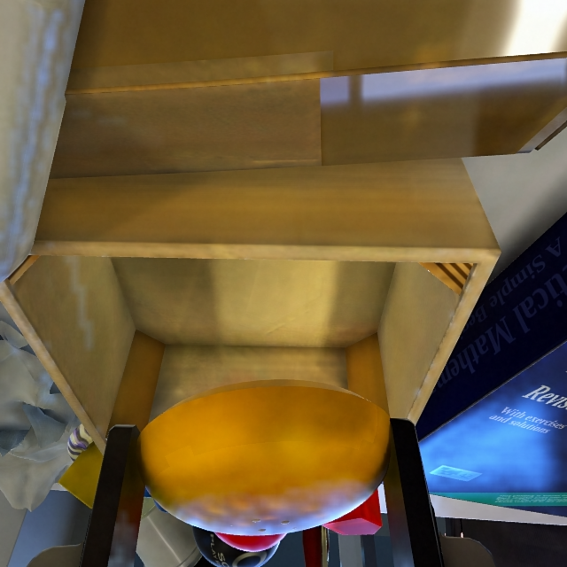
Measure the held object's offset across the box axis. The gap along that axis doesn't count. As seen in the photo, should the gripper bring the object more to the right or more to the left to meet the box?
It should bring it more to the left.
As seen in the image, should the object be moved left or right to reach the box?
Left
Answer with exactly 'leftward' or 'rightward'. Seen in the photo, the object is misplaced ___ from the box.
rightward
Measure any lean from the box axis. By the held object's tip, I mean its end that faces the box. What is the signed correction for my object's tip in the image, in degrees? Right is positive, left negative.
5°
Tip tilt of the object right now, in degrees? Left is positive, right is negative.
+5°
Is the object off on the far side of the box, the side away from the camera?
No
